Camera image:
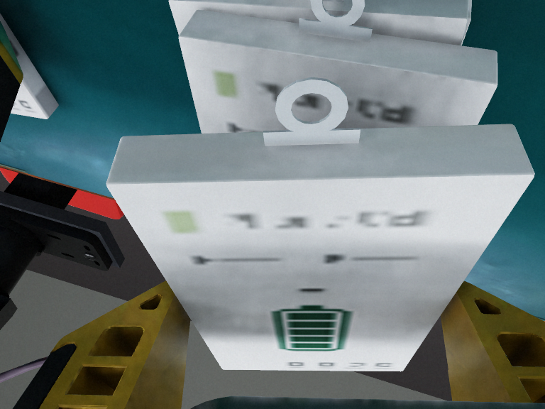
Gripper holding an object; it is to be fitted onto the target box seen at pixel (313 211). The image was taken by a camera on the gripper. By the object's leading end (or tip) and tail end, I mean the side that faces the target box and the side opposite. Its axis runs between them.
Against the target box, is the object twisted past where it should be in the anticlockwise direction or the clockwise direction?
anticlockwise

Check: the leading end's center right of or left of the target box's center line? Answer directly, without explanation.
right

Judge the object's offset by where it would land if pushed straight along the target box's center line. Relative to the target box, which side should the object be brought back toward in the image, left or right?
Left

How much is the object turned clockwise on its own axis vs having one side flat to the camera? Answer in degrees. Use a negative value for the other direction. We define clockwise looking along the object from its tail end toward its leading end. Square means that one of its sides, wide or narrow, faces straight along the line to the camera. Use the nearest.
0.7

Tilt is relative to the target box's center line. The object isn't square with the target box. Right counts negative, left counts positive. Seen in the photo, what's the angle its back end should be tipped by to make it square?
14.4°

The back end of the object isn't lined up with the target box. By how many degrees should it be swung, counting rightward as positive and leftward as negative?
-14.4°

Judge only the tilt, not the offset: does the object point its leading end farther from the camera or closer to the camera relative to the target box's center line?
farther

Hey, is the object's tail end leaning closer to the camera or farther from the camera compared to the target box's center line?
closer

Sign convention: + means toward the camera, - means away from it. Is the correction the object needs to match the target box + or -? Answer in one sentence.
The correction is -.

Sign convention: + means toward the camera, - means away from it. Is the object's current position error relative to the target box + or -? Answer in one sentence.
The error is +.

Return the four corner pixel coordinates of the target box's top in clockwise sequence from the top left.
(175, 34), (501, 83), (387, 305), (232, 266)

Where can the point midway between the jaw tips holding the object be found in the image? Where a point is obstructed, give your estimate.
(311, 286)

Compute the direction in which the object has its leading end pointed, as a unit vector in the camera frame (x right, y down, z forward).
[0.03, -0.82, 0.58]

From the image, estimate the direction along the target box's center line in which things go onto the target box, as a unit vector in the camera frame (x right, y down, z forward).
[0.28, -0.80, 0.54]

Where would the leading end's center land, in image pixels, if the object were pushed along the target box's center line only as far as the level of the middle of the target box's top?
(327, 208)
